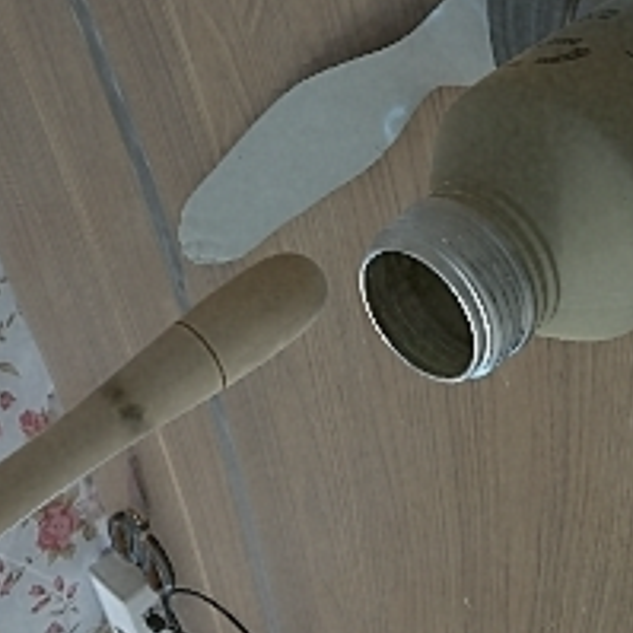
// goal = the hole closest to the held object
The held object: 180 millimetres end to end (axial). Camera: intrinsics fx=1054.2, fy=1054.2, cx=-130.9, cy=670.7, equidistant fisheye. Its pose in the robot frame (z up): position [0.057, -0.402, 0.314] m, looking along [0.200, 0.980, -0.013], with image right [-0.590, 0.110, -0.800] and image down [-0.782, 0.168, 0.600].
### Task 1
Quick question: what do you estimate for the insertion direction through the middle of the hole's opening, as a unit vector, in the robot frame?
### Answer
[0.00, 0.00, -1.00]
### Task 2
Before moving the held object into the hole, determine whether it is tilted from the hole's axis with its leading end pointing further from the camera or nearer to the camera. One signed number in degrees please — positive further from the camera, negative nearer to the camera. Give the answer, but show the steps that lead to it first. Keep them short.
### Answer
If it were straight, the held object would be seen about 57° from end-on
It's seen about 61° from end-on
Its back end leans 61 - 57 = 4° further from the camera, so its leading end points nearer to the camera
Final answer: -4
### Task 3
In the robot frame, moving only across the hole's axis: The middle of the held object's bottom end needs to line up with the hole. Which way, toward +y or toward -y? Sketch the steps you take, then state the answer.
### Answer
Move toward the bottom of the picture ≈ 19.5 mm, along [-0.98, 0.20, 0.00]
Move further from the camera ≈ -7.5 mm, along [0.20, 0.98, 0.00]
y: 19.5 × 0.2 + -7.5 × 0.98 = -3.4 mm
Final answer: -y
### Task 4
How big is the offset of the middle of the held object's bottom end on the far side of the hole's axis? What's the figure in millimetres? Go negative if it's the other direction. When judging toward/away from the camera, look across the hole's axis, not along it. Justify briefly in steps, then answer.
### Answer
Leading end at (317, 270), hole at (416, 315)
Gap along the axis ≈ 8.6 mm
Pushed straight in, it lands at (343, 251)
Its miss has a component of 19.9 px further from the camera
Scale that way ≈ 2.66 px/mm
Offset = 19.9 / 2.66 = 7.5 mm
Final answer: 7.5
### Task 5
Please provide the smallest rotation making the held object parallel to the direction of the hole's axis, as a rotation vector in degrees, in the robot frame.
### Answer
[4, -1, 0]
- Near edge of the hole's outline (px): (452, 292)
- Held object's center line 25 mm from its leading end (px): (231, 332)
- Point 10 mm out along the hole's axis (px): (386, 339)
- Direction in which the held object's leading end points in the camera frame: [0.80, -0.59, -0.06]
